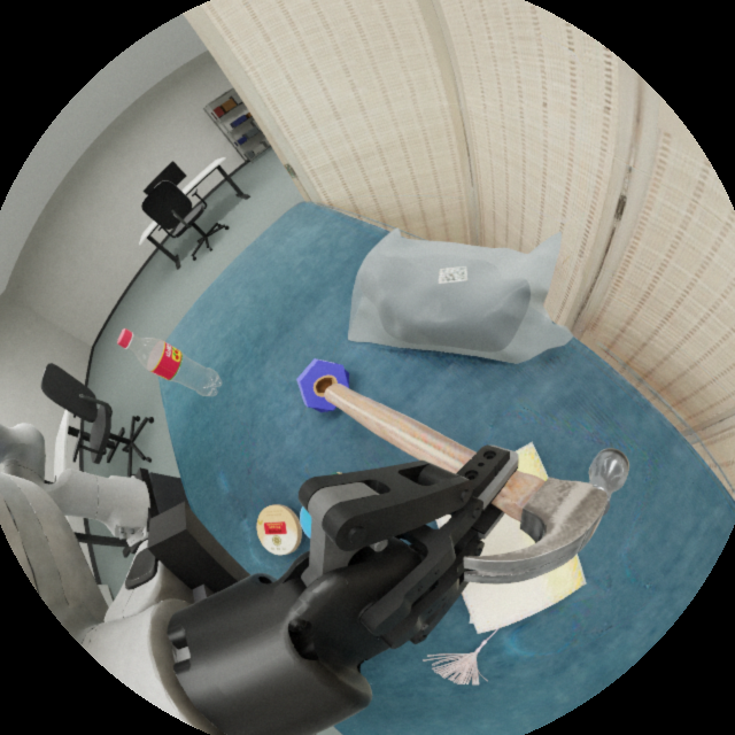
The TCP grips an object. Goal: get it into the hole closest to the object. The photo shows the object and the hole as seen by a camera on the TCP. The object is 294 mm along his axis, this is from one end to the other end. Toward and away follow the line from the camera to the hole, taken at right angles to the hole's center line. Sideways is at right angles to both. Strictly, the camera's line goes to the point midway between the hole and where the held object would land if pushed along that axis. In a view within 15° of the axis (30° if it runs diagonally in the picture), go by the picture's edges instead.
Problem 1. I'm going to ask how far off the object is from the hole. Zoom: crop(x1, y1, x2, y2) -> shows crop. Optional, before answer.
crop(290, 340, 410, 460)
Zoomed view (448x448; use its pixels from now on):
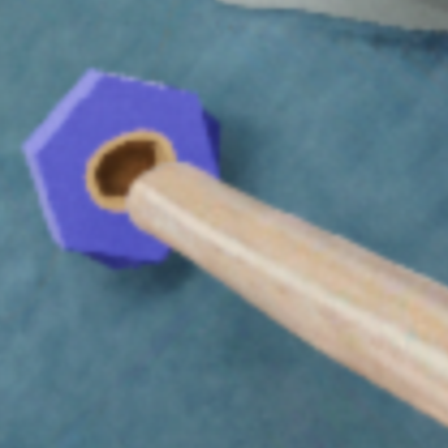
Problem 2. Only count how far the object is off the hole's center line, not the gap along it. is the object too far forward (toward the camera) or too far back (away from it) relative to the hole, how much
too far forward, 6.0 mm
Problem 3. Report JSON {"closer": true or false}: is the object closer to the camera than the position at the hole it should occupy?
{"closer": true}
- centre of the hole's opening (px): (132, 171)
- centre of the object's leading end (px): (164, 195)
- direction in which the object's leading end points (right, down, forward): [-0.47, -0.14, 0.87]
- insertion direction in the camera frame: [-0.48, -0.13, 0.87]
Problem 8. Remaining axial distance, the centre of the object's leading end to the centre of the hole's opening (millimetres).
Can't tell exactly from this far: about 31 to 70 mm. A closer look would settle it.
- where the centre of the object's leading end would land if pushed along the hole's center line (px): (115, 168)
